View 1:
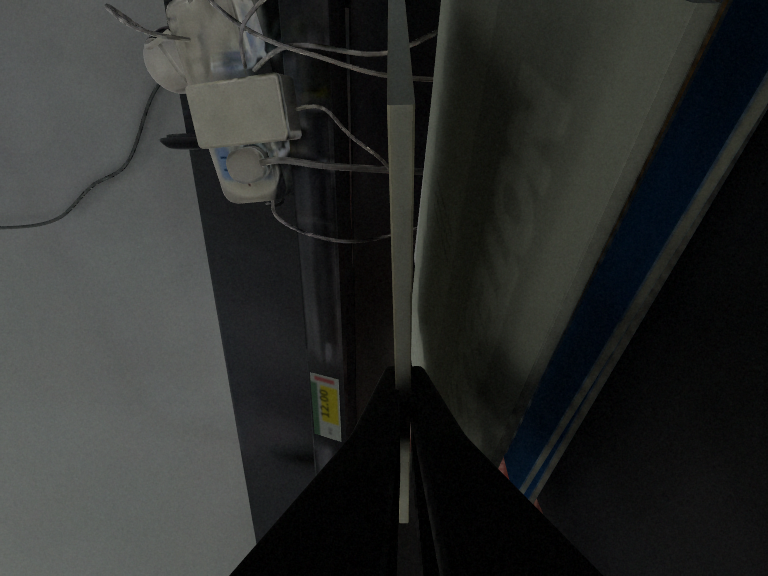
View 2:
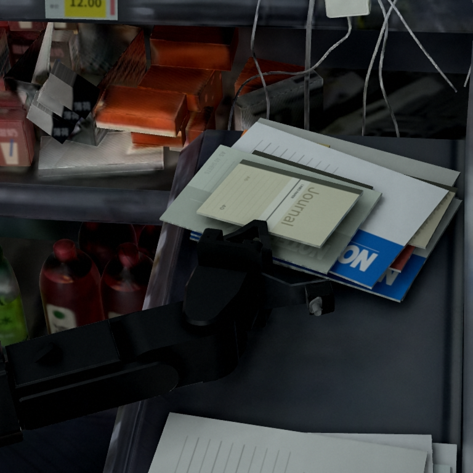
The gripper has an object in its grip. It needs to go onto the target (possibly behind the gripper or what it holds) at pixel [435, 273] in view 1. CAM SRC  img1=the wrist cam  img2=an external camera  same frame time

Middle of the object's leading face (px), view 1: (405, 275)
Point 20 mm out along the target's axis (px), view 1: (383, 273)
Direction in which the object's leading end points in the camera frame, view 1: [1.00, -0.01, -0.04]
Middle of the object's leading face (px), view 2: (280, 203)
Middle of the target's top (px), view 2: (275, 198)
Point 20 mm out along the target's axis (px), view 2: (275, 184)
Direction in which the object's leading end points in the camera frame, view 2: [0.08, 0.78, 0.62]
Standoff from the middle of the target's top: 14 mm
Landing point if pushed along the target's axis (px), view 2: (280, 213)
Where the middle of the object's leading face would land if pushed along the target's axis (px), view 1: (447, 275)
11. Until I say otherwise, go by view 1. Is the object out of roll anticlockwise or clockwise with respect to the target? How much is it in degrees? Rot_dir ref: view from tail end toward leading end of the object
1° clockwise
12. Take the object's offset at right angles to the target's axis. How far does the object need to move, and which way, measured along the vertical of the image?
1 mm toward the top
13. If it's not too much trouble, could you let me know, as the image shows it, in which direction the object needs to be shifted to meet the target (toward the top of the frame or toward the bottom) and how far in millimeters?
Toward the top of the frame, 1 mm
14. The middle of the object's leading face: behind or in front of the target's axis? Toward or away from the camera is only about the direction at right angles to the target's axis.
In front
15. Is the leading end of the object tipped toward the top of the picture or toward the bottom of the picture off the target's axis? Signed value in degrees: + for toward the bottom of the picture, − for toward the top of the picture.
-1
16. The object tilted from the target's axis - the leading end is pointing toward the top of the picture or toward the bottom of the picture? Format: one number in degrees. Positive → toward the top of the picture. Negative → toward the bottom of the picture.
+1
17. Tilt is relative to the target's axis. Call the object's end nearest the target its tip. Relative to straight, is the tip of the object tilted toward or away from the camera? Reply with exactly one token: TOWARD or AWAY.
TOWARD
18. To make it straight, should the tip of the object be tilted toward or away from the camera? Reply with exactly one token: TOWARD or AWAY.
AWAY
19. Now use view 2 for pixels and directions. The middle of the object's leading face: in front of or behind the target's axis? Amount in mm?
24 mm in front
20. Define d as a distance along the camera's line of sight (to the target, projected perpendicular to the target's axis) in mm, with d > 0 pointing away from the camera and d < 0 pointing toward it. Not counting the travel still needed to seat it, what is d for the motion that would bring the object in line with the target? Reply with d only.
24
